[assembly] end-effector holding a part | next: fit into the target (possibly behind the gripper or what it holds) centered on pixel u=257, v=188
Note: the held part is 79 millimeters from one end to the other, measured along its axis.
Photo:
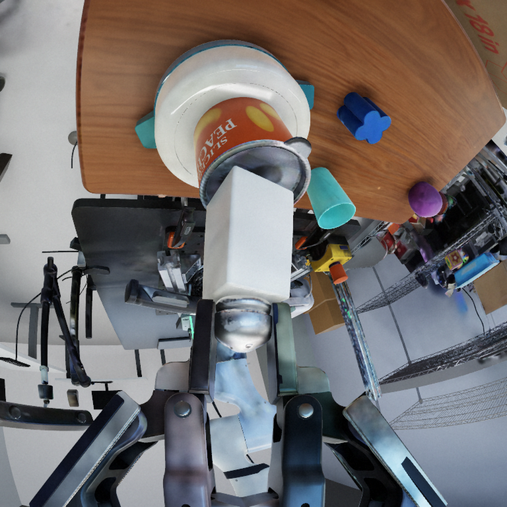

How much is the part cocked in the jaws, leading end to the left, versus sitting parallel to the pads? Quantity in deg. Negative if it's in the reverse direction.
-1

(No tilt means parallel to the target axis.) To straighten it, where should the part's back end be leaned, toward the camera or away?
It should be leaned away from the camera.

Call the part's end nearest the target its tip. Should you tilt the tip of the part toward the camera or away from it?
toward

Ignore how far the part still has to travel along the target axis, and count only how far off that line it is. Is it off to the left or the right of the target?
left

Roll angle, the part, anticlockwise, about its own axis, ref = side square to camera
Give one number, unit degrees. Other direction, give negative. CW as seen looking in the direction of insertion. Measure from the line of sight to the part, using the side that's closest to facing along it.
-28

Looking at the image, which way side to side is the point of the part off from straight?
Right

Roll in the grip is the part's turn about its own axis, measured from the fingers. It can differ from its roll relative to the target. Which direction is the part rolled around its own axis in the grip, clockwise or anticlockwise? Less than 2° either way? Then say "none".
clockwise
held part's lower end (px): (248, 198)
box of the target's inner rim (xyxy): [205, 147, 305, 220]
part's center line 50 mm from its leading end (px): (244, 284)
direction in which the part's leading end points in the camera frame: [0.02, -0.86, 0.51]
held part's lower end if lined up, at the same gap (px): (260, 196)
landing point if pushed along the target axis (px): (246, 189)
